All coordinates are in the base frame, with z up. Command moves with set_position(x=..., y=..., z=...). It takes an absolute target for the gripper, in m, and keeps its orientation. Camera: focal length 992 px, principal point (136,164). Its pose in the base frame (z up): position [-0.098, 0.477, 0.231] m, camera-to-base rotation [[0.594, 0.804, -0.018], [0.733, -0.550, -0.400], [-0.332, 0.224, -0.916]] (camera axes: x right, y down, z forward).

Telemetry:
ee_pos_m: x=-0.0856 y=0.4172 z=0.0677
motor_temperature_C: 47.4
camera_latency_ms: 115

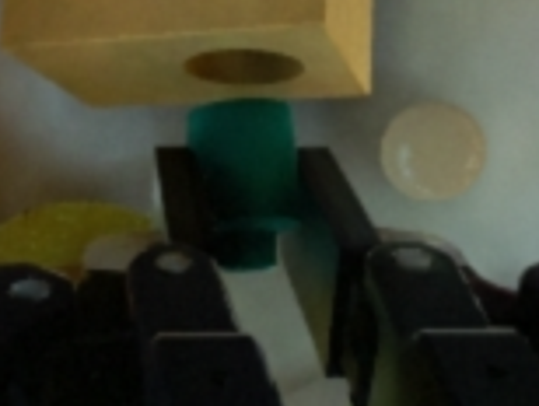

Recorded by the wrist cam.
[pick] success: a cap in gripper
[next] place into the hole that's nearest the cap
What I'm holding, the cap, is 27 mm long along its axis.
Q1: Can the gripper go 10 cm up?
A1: set_position(x=-0.0856, y=0.4172, z=0.1677)
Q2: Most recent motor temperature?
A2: 47.4 C
